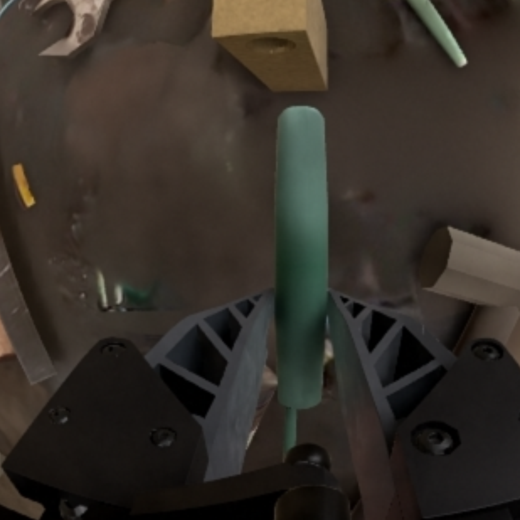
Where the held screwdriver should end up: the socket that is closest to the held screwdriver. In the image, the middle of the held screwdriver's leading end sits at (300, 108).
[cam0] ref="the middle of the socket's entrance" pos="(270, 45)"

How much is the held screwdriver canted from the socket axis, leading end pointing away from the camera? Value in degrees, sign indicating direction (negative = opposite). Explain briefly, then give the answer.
Leading end at (300, 108)
50 mm back along its center line: (300, 272)
If it were straight, that would be at (299, 268)
The difference has a component of 6.0 px toward the camera
At about 0.88 px/mm, that's 6.0 / 0.88 = 6.8 mm
Its tail end leans asin(6.8 / 50) = 8° that way, so its leading end points away from the camera
Answer: 8
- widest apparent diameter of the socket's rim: 52 px
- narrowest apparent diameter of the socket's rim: 16 px
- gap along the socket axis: 22.0 mm
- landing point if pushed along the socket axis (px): (301, 40)
